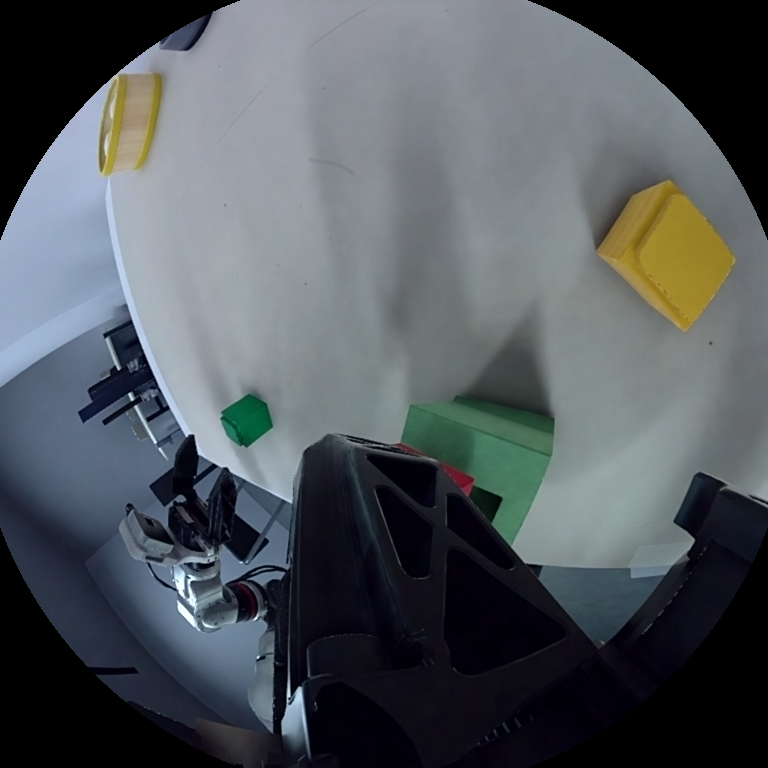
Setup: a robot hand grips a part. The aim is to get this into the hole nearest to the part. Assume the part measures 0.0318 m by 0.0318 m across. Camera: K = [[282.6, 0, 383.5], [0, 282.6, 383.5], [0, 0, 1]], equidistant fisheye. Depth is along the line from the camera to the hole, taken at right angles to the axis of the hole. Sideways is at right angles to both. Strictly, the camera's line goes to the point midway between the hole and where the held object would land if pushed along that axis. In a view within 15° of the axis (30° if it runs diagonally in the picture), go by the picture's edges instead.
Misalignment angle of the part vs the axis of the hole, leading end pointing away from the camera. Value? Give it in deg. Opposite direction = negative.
-1

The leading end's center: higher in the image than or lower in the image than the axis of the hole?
higher

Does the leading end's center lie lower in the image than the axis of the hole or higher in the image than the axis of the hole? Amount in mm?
higher, 11 mm

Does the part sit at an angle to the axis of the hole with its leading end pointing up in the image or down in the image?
down

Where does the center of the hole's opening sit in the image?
(444, 518)

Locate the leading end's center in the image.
(421, 498)

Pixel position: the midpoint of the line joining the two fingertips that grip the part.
(337, 488)

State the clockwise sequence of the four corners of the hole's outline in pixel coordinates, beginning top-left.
(418, 460), (503, 497), (467, 570), (395, 531)

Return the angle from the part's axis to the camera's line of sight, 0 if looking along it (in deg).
36°

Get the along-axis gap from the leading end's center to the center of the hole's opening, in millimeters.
7 mm

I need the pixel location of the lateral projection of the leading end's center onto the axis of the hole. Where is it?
(436, 525)

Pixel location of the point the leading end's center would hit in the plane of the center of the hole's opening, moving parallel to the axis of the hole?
(429, 493)
